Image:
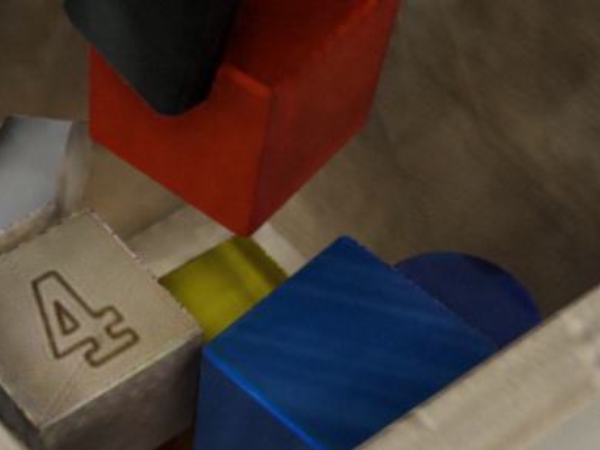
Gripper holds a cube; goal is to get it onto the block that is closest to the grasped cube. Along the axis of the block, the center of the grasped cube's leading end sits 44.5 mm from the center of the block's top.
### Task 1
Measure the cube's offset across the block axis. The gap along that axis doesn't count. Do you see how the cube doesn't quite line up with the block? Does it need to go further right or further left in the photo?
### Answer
It needs to go further right.
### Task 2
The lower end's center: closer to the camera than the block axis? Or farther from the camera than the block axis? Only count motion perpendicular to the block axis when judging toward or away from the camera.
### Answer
Closer
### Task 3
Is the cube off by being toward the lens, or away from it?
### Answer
Toward the lens, 1.3 mm.
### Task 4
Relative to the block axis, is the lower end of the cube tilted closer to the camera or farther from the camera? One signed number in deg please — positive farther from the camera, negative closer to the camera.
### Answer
+2
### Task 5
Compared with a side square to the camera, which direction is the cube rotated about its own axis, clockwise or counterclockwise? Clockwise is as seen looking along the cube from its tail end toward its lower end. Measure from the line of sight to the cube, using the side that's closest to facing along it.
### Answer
Clockwise
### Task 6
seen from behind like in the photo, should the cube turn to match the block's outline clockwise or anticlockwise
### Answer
clockwise
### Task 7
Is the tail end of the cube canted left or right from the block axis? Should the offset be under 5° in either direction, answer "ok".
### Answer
ok
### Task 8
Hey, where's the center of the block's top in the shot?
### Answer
[230, 313]
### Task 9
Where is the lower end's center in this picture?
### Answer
[227, 130]
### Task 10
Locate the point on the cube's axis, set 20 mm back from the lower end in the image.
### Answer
[243, 20]
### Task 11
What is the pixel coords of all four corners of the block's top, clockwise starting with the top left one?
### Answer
[116, 298], [244, 225], [347, 328], [214, 410]
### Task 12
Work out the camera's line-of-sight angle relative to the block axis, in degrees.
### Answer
37°
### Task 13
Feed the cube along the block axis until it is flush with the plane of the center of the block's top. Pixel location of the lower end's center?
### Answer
[208, 317]
